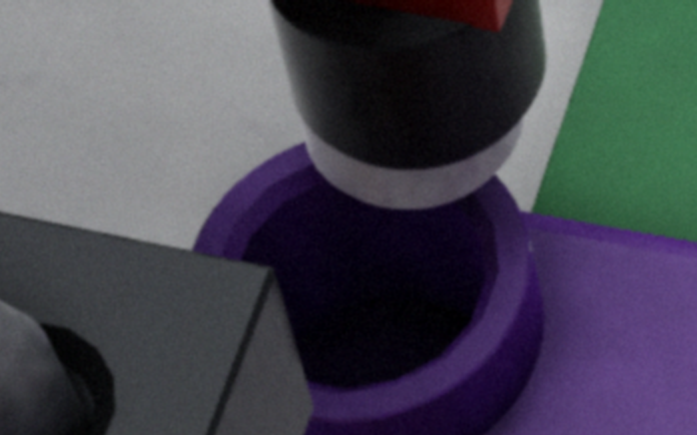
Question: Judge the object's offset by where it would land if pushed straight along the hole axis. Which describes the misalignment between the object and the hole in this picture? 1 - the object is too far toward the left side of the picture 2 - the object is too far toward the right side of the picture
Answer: 2
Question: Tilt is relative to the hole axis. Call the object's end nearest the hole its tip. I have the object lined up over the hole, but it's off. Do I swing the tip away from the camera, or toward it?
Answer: Away from the camera.
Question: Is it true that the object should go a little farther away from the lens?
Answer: No
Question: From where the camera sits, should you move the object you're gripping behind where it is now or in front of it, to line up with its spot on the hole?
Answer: In front
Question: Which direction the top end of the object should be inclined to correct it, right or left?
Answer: It should be inclined to the left.
